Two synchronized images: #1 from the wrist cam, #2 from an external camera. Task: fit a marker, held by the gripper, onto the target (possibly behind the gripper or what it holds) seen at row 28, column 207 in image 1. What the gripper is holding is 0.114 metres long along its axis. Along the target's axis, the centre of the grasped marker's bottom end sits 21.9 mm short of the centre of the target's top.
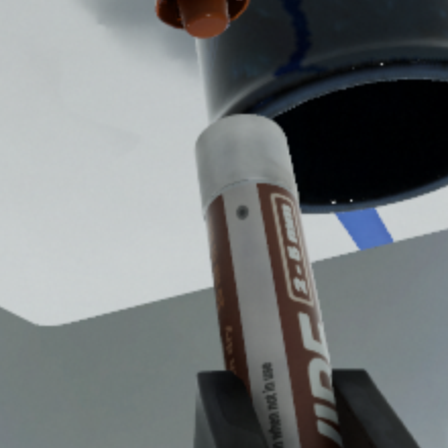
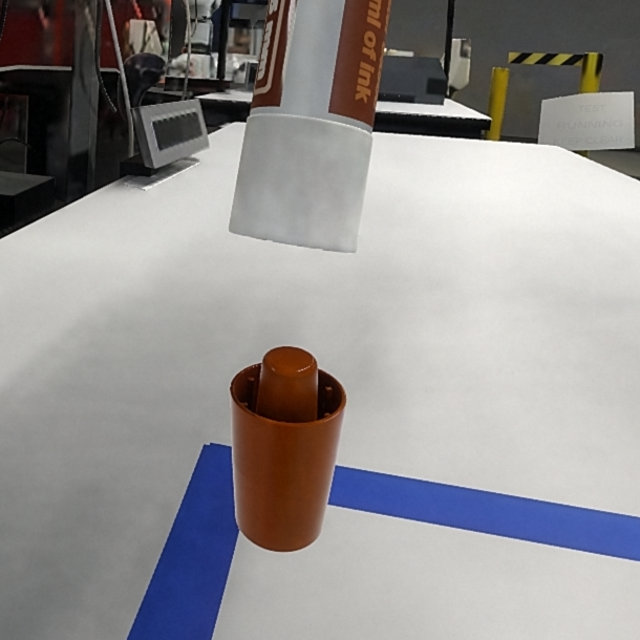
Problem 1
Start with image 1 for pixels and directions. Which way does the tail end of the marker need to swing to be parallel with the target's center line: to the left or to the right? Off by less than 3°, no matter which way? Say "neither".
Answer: neither
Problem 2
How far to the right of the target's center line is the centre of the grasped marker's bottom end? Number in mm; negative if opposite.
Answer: 2.1
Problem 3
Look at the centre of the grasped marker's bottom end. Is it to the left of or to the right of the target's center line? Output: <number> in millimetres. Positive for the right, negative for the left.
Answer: 2.1
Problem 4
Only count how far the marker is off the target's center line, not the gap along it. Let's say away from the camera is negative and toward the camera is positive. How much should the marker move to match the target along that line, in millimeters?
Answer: +9.3 mm
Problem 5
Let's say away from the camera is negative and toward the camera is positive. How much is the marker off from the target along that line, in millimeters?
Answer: -9.3 mm
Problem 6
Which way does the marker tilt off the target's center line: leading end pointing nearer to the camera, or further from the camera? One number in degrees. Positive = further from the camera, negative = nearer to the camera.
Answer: 16
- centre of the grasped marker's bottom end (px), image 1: (240, 145)
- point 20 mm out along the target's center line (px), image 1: (223, 117)
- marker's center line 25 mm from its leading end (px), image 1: (258, 248)
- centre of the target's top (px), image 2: (290, 357)
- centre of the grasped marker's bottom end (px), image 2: (291, 242)
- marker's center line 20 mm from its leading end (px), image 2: (313, 101)
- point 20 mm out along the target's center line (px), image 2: (298, 236)
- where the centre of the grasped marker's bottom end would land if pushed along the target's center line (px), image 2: (281, 389)
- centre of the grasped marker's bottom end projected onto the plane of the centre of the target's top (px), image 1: (222, 50)
